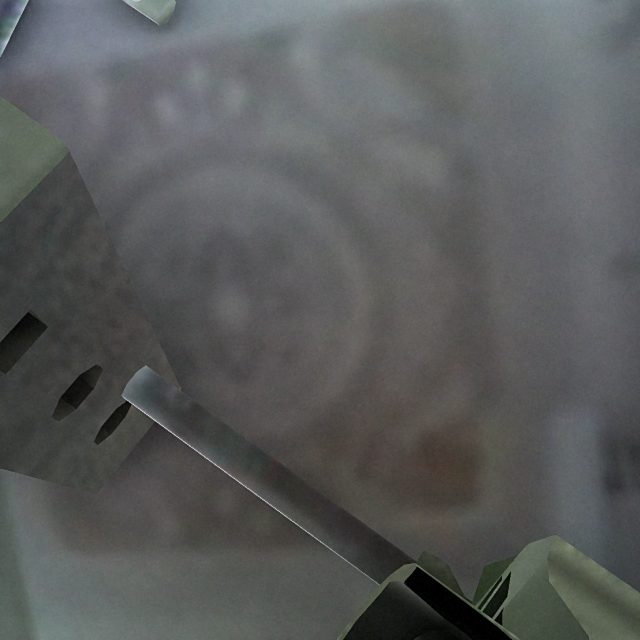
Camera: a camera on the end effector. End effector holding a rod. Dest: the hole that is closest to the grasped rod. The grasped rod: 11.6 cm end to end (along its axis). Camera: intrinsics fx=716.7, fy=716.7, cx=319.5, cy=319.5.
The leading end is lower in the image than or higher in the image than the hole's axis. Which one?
Higher
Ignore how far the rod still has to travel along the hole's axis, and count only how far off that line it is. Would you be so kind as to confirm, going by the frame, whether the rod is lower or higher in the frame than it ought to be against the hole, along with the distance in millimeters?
Higher, 5 mm
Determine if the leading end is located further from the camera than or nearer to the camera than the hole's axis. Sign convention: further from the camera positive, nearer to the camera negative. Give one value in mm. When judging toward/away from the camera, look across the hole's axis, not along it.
3
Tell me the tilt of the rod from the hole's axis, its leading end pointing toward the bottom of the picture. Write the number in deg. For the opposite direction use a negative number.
0.7
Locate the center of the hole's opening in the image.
(78, 392)
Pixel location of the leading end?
(134, 381)
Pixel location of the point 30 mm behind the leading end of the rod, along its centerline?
(342, 532)
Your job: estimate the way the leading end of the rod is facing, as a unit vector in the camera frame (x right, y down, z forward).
[-0.82, -0.57, 0.10]
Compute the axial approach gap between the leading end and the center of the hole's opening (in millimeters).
4 mm
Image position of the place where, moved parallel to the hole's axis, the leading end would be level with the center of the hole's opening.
(111, 363)
